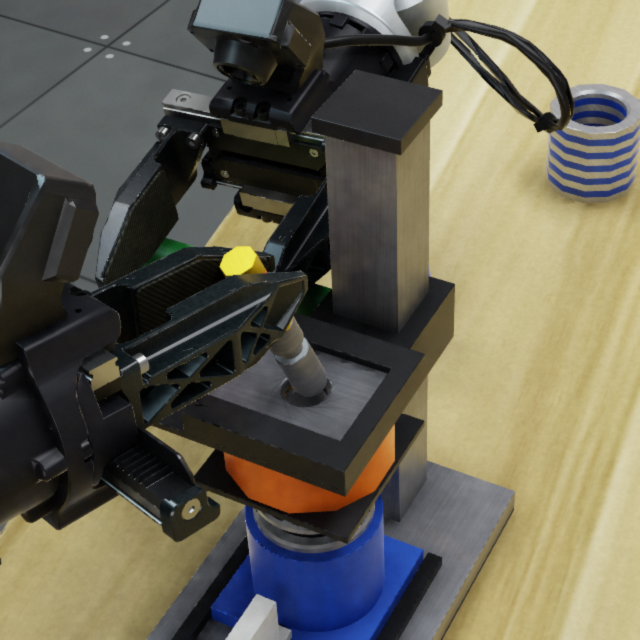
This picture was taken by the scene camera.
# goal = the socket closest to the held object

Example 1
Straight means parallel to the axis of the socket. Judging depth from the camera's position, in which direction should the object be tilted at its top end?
Away from the camera's position
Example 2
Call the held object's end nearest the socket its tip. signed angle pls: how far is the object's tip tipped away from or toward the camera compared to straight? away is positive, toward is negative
+8.8°
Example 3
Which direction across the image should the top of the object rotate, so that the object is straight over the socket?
Right
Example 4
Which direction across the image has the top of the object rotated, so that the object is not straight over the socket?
Left
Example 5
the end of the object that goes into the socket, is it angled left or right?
right
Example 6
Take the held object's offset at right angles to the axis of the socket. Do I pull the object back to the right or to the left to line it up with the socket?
left
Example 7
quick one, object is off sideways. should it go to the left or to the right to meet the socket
to the left
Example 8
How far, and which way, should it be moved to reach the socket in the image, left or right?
2.4 mm left
